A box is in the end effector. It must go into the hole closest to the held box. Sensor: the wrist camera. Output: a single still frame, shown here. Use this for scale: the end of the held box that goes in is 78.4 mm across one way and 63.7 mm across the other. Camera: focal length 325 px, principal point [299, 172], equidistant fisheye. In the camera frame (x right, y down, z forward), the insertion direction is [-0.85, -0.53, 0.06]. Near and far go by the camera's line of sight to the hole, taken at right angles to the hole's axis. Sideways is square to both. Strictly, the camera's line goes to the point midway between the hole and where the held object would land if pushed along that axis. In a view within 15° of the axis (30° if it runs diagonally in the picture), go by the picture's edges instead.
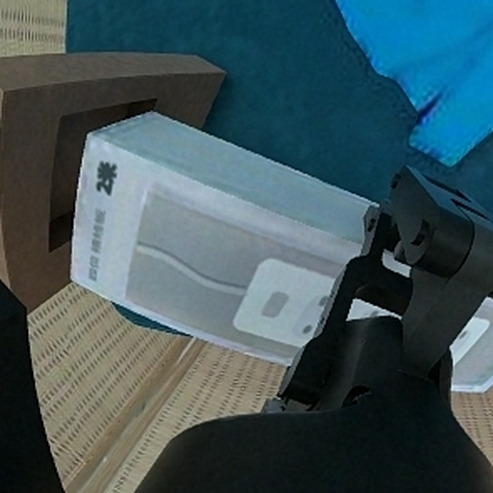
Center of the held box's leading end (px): [107, 190]
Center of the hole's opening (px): [98, 174]
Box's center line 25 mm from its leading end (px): [148, 210]
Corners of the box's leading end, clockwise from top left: [85, 132], [150, 110], [122, 224], [69, 280]
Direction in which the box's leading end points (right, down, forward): [-0.91, -0.38, -0.14]
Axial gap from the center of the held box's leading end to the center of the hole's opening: 12.6 mm
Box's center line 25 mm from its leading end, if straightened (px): [141, 218]
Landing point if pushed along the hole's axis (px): [91, 177]
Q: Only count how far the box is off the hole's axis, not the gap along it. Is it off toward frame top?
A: No
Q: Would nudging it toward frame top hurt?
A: No
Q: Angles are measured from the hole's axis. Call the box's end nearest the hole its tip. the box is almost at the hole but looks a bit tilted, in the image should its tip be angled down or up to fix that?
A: its tip should be angled up.
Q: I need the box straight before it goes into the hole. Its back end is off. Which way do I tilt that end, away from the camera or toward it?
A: Toward the camera.
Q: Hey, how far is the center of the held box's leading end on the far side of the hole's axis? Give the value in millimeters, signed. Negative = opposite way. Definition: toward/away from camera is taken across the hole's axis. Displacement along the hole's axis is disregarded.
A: -3.7
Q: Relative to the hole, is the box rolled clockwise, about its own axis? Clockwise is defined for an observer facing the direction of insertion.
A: Yes
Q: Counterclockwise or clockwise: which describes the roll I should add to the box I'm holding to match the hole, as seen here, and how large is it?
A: Counterclockwise, 6.1°.
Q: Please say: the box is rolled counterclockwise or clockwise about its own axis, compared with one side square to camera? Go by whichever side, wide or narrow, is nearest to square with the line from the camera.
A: Counterclockwise
